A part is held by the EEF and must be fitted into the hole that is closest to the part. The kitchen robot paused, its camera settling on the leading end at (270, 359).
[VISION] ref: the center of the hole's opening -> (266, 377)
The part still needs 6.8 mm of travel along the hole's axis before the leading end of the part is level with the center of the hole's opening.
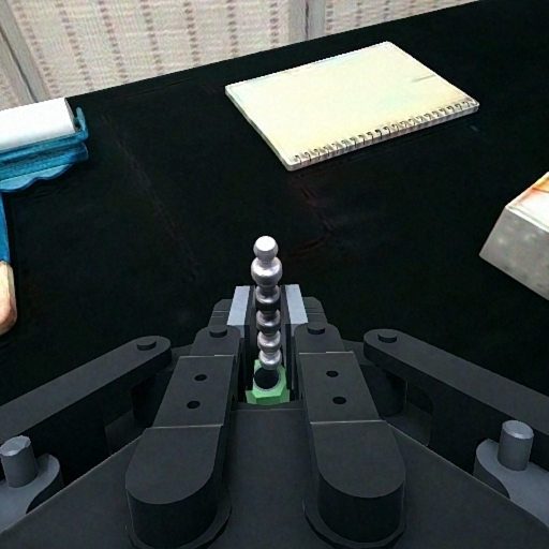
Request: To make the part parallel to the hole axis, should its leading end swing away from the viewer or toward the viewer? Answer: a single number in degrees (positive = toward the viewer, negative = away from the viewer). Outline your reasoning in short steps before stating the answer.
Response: Leading end at (270, 359)
50 mm back along its center line: (267, 296)
If it were straight, that would be at (266, 298)
The difference has a component of 2.1 px away from the viewer
At about 2.21 px/mm, that's 2.1 / 2.21 = 1.0 mm
Its rear end leans asin(1.0 / 50) = 1° that way, so its leading end points toward the viewer
So: -1
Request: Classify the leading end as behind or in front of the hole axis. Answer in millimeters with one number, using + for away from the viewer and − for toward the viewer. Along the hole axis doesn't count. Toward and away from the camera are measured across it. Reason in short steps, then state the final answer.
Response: Leading end at (270, 359), hole at (266, 377)
Gap along the axis ≈ 6.8 mm
Pushed straight in, it lands at (270, 366)
Its miss has a component of 10.6 px away from the viewer
Scale that way ≈ 1.96 px/mm
Offset = 10.6 / 1.96 = 5.4 mm
So: 5.4
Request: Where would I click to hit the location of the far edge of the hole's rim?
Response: (265, 365)
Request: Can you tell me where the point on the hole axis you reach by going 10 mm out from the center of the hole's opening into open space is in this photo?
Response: (265, 367)
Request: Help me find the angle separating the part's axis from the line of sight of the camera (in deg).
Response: 28 degrees
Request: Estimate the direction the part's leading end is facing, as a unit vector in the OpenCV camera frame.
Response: [0.01, 0.63, 0.78]
